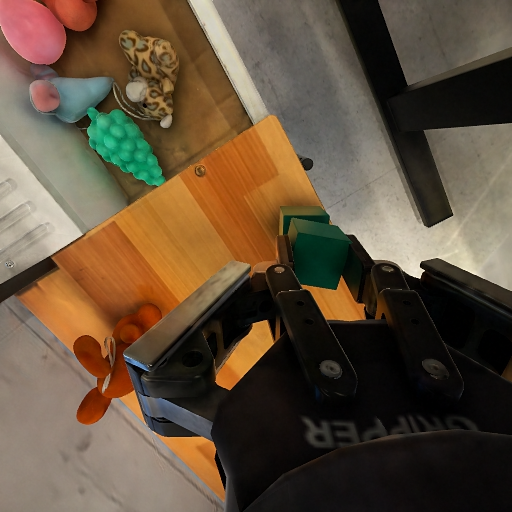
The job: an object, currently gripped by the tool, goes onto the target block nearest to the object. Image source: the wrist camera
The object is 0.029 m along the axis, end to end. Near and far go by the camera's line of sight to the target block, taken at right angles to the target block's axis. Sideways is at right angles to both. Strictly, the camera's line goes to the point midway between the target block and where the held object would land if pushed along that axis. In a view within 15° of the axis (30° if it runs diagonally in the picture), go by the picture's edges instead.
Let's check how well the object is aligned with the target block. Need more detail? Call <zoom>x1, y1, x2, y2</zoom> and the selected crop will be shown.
<zoom>230, 200, 340, 310</zoom>
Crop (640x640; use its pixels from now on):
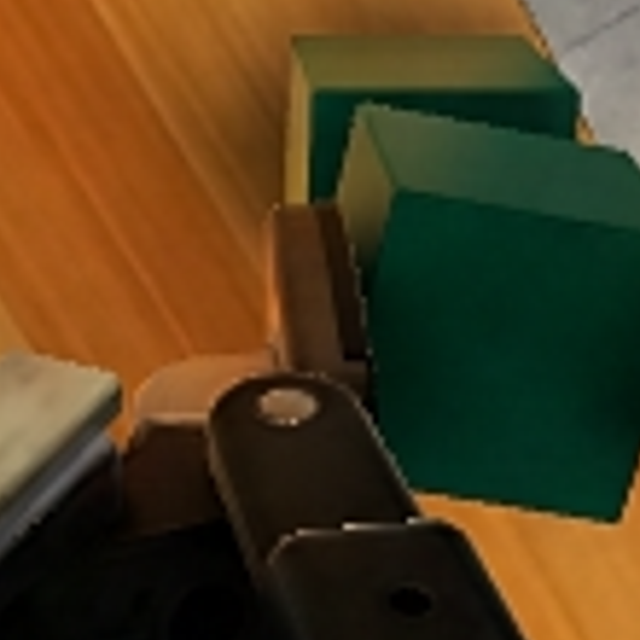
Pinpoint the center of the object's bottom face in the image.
(458, 254)
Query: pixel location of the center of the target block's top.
(438, 221)
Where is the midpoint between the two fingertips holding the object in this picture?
(485, 276)
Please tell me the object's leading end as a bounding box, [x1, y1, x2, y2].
[297, 100, 628, 397]
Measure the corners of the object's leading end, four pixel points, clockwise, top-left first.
(357, 100), (628, 149), (553, 397), (297, 354)
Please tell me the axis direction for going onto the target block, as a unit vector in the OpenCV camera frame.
[0.00, -0.37, 0.93]
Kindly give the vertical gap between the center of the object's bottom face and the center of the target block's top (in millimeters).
7 mm
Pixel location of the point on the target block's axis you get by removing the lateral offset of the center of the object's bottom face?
(449, 242)
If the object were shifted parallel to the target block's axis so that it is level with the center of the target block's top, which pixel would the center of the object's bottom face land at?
(447, 233)
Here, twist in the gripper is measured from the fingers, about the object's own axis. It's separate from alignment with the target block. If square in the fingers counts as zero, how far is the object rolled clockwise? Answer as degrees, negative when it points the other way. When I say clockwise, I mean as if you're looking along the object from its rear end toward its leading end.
12
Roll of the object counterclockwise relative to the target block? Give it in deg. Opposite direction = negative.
-10
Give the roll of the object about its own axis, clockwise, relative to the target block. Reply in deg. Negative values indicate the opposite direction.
10
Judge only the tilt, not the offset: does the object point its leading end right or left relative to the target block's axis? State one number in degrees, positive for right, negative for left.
0
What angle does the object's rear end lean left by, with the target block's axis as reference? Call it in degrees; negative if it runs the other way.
0
